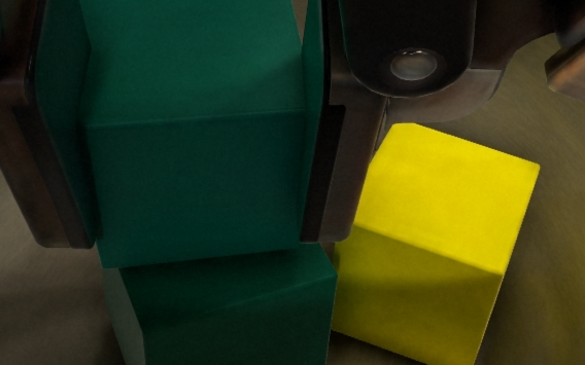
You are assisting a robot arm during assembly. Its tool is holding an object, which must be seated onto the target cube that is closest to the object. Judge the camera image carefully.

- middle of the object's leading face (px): (200, 184)
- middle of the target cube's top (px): (213, 232)
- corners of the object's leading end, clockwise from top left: (100, 123), (282, 111), (308, 248), (101, 272)
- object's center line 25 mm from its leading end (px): (190, 63)
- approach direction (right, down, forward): [-0.16, 0.73, 0.67]
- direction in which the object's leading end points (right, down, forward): [-0.14, 0.65, 0.75]
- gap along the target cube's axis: 3.3 mm
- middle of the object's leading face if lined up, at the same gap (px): (213, 217)
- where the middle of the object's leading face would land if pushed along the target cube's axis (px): (200, 199)

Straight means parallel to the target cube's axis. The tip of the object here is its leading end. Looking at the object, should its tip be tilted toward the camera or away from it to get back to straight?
toward

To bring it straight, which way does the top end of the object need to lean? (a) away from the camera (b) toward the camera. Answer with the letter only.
a

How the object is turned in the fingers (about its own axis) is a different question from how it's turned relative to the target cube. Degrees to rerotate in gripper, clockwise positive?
+7.3°

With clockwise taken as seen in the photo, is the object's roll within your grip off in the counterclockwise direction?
Yes

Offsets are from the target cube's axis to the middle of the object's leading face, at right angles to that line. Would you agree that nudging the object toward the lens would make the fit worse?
No

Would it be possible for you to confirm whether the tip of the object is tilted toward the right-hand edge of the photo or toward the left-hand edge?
It is tilted toward the right-hand edge.

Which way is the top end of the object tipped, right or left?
It's tipped left.

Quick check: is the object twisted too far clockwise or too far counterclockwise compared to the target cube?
clockwise

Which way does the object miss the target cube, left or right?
left

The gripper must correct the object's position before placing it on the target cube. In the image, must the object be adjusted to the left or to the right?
To the right
